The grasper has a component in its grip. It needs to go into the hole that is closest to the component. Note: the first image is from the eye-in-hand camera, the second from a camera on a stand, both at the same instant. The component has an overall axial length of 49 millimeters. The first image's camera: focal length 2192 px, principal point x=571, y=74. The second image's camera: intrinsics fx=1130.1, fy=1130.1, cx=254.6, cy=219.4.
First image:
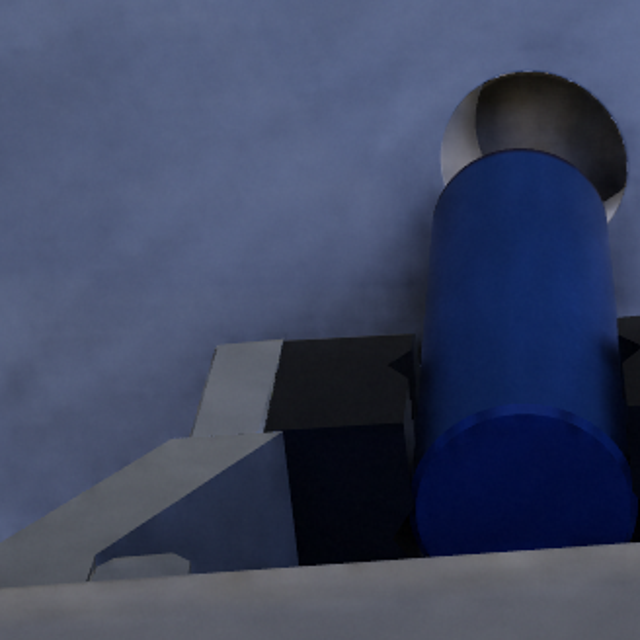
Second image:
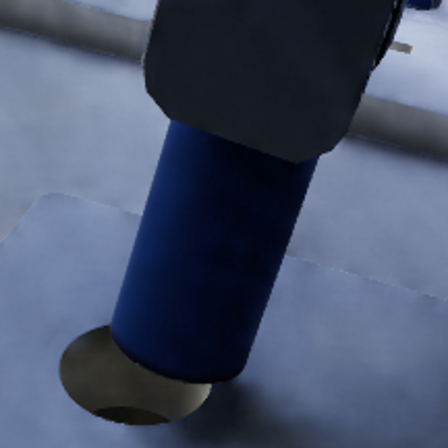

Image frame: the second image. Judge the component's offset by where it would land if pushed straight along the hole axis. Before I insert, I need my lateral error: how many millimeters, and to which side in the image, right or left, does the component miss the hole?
4.2 mm, right
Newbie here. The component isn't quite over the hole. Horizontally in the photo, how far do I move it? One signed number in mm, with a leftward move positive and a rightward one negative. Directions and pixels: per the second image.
+4.2 mm
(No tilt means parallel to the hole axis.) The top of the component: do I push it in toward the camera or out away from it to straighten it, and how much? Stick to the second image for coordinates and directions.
In toward the camera, 10 degrees
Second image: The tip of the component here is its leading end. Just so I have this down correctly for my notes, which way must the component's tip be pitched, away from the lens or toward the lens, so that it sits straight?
Away
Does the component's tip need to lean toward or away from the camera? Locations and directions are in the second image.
It needs to lean away from the camera.
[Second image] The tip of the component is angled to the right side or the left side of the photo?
It is angled to the left side.
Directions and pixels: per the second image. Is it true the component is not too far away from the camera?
Yes
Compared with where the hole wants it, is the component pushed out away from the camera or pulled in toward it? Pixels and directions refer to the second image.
Pulled in
